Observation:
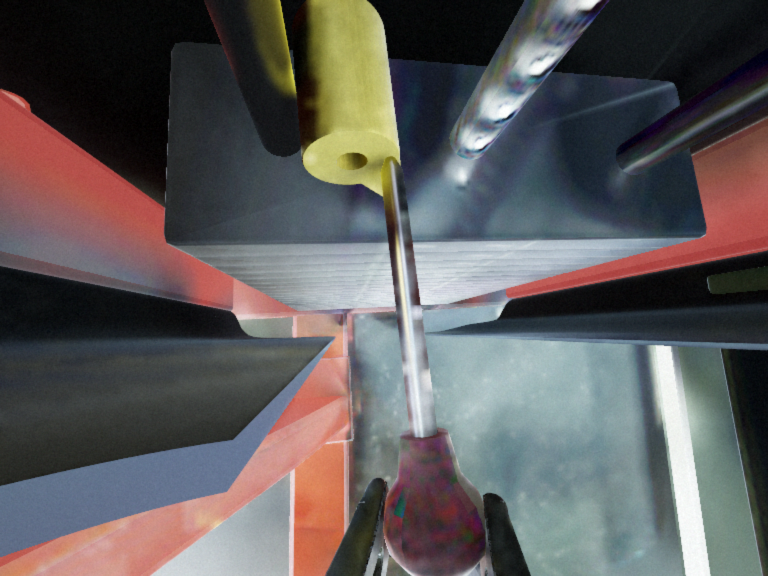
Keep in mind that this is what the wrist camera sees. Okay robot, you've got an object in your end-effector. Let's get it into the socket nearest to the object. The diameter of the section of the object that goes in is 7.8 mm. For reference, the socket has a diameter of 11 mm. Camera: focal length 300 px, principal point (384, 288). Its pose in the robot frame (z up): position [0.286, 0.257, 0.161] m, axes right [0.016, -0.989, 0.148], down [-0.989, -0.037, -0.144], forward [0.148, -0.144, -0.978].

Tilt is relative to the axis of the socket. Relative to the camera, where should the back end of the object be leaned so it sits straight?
Away from the camera

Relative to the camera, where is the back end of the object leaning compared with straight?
Toward the camera
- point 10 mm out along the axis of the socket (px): (354, 188)
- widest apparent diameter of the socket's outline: 32 px
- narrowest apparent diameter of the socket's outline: 18 px

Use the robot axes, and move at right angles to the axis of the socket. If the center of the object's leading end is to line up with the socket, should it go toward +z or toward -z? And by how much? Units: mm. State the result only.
-z, 3 mm
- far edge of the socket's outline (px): (353, 169)

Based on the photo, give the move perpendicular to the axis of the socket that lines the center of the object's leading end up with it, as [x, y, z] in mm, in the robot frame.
[-1.7, 13.1, -2.6]
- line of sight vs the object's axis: 55°

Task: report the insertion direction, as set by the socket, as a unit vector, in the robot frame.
[0.99, 0.13, 0.00]
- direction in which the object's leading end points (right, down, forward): [-0.10, -0.97, 0.21]
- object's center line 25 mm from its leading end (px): (398, 226)
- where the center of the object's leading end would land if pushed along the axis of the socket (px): (389, 156)

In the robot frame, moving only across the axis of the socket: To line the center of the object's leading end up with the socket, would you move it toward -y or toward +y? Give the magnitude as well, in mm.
+y, 13 mm
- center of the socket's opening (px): (351, 161)
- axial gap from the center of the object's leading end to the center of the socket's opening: 1 mm
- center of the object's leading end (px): (390, 159)

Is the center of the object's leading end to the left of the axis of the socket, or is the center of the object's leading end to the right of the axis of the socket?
right

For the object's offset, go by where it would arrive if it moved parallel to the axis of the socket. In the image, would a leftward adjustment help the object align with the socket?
Yes
